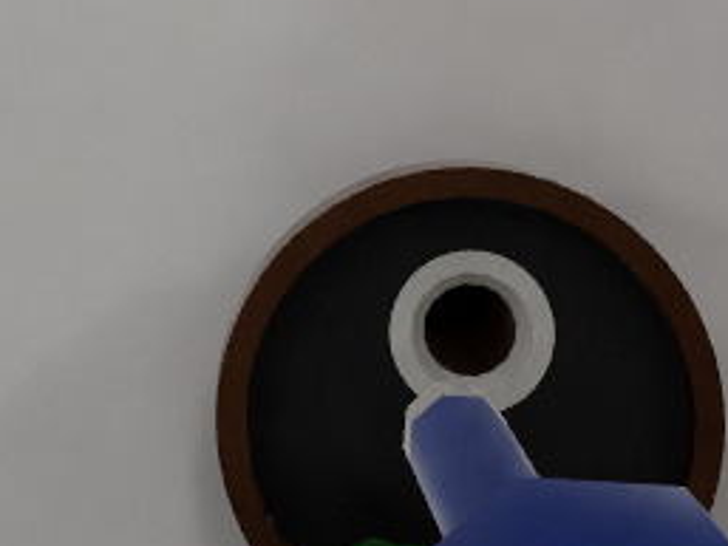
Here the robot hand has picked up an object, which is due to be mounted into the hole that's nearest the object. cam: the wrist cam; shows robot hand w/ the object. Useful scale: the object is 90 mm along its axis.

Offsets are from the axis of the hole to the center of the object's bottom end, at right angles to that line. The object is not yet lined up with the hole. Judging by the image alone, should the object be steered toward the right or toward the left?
Toward the right
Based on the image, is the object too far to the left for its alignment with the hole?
Yes
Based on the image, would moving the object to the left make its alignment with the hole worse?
Yes
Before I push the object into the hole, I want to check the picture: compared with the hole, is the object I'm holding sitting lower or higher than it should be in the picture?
higher
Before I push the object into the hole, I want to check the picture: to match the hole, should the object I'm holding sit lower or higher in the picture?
lower
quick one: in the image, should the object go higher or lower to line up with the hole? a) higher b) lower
b
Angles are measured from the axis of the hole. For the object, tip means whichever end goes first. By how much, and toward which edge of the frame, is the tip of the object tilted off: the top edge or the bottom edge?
5.8° toward the top edge
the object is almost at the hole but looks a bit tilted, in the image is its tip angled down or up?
its tip is angled up.
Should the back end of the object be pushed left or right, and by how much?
Left, 3.7°
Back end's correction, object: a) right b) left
b
